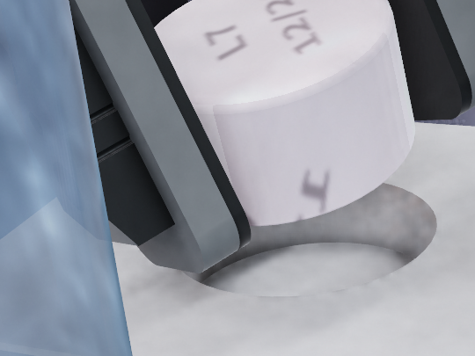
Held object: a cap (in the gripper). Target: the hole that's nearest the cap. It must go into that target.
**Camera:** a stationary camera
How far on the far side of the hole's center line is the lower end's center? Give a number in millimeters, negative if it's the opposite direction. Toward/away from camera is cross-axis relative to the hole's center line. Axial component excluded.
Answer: -4.1
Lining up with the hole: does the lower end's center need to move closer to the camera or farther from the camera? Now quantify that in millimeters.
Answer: 4.1 mm farther
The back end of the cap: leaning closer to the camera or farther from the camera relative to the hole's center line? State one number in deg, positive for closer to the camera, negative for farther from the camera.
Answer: 10
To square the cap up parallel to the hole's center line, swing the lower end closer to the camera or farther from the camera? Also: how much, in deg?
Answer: 10° closer
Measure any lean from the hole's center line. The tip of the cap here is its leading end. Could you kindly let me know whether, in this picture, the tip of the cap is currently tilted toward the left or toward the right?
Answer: The tip is tilted toward the right.
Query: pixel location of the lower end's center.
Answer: [288, 150]
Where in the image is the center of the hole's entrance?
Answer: [303, 232]
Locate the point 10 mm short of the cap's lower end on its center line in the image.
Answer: [271, 82]
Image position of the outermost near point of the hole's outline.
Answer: [310, 294]
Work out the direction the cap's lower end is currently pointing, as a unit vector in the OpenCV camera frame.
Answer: [0.23, 0.78, 0.58]
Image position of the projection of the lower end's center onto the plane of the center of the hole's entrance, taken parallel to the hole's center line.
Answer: [299, 246]
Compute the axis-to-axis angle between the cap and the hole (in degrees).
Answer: 12
